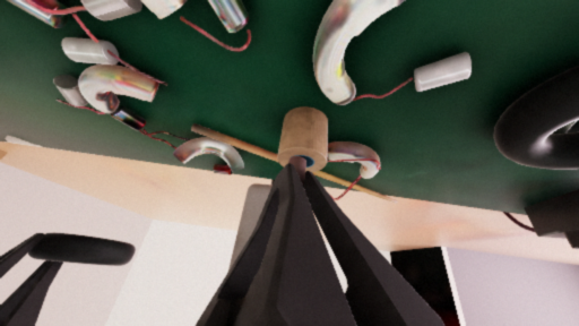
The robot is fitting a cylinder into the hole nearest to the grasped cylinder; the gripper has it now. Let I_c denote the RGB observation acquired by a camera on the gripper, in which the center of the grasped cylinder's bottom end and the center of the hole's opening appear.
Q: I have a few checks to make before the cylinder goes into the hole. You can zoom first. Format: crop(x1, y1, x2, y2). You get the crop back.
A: crop(230, 80, 350, 200)
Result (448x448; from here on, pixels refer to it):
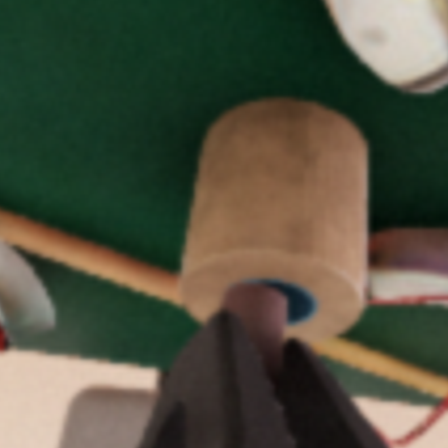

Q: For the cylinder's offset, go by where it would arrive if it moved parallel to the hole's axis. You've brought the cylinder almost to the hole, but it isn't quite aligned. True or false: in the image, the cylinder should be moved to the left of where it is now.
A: False

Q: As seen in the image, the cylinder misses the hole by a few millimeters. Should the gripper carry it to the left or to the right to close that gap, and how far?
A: To the right, 2 mm

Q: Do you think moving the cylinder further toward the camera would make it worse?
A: Yes

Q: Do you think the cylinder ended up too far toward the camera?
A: Yes

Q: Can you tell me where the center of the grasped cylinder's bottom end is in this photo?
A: x=255, y=299

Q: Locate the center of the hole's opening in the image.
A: x=269, y=304

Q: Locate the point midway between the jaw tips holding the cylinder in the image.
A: x=241, y=348

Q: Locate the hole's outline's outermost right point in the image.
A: x=313, y=308

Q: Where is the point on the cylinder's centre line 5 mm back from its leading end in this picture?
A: x=251, y=325

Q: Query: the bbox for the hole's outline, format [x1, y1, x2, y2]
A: [226, 280, 313, 324]

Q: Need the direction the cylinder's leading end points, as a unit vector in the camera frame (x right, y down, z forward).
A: [0.15, -0.82, 0.55]

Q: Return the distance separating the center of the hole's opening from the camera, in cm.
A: 12.0 cm

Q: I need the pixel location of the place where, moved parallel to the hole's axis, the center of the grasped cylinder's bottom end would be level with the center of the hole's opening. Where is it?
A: x=256, y=284

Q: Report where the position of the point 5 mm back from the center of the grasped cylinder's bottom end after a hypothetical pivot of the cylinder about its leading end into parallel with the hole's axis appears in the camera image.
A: x=252, y=326
